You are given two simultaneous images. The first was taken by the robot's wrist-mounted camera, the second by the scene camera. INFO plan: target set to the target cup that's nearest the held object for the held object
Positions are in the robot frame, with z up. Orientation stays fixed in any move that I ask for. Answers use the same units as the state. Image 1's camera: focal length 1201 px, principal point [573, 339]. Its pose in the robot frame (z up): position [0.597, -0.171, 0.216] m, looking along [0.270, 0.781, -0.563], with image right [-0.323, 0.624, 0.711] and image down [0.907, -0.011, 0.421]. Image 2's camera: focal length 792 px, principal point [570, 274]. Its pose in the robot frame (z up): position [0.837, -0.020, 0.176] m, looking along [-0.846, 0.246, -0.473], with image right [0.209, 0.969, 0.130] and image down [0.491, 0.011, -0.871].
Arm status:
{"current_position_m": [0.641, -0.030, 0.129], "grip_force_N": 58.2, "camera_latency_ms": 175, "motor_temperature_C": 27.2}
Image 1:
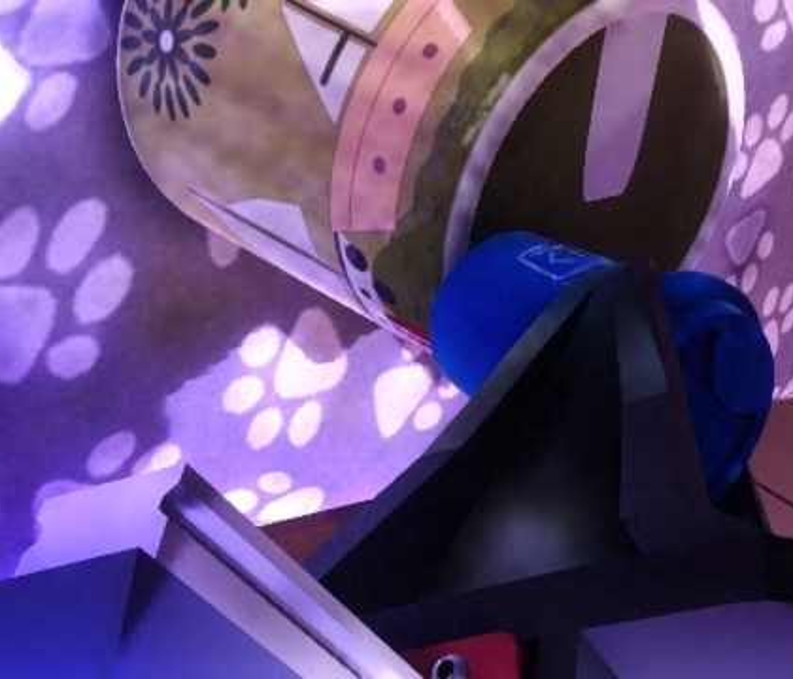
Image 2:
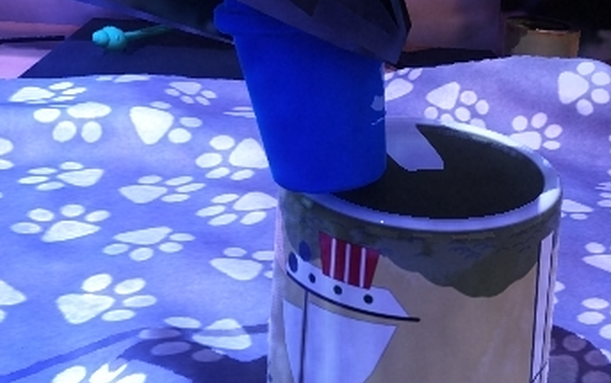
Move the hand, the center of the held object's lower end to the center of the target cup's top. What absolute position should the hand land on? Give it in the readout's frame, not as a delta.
[0.622, -0.006, 0.124]

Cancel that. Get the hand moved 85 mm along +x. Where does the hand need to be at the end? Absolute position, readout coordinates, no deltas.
[0.726, -0.030, 0.129]
